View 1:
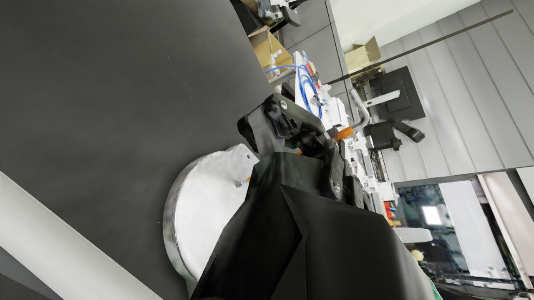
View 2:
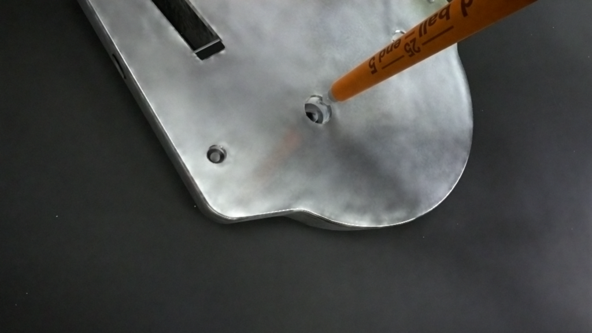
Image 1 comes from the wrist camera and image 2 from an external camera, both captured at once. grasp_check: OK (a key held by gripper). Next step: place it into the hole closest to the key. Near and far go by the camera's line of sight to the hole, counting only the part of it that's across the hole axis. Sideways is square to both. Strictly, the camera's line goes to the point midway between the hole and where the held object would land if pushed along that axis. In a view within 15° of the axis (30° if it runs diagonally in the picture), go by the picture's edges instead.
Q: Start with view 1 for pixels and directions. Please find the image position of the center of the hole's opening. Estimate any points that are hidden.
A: [238, 183]

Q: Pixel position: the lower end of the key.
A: [243, 182]

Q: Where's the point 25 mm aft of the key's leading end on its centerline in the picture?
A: [257, 175]

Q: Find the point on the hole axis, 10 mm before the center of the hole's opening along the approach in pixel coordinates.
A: [244, 182]

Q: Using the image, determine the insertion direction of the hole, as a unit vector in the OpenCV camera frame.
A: [-0.82, 0.24, 0.52]

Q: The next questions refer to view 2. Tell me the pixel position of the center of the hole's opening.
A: [318, 109]

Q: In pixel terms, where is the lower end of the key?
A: [326, 99]

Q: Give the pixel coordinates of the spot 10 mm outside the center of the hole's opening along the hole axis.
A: [329, 98]

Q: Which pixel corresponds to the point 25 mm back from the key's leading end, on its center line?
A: [361, 78]

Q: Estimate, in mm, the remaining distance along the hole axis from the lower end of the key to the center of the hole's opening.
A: 7.8 mm

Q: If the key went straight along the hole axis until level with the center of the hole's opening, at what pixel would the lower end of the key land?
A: [317, 107]

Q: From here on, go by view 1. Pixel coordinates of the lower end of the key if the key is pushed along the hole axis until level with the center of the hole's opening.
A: [238, 183]

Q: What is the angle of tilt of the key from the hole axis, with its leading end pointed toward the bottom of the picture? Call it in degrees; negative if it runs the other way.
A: 12

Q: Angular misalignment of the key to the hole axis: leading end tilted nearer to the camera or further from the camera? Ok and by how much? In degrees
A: 1 degree further

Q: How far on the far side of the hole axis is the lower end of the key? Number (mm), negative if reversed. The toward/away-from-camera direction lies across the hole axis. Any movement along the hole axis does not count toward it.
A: 0.3

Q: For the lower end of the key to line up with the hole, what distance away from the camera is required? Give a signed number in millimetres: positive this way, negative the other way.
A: -0.3
